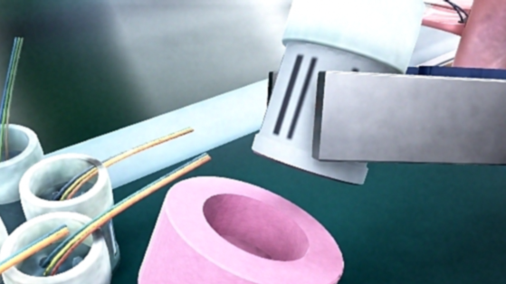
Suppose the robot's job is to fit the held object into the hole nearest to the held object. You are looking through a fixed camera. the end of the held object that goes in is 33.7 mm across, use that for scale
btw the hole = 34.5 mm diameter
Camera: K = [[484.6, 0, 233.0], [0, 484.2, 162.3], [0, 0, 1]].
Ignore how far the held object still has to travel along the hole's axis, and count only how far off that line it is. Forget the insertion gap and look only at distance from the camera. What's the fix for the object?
Move it toward the camera.
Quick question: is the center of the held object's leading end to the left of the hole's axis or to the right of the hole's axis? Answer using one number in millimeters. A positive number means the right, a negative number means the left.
6.3
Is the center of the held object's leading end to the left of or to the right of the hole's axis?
Right
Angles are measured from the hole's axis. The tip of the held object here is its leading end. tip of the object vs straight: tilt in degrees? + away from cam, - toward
-14°
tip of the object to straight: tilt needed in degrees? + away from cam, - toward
+14°
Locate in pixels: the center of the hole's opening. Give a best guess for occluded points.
[256, 224]
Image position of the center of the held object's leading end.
[306, 167]
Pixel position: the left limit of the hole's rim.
[205, 200]
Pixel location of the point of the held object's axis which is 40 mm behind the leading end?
[349, 33]
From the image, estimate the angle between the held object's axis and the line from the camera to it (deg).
85°
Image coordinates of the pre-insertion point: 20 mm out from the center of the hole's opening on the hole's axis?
[281, 167]
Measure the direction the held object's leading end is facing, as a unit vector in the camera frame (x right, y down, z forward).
[-0.29, 0.95, 0.11]
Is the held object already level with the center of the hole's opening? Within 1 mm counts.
No
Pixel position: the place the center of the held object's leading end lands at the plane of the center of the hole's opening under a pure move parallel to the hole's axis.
[278, 227]
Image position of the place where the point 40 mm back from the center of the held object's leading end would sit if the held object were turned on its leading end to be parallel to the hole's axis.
[366, 36]
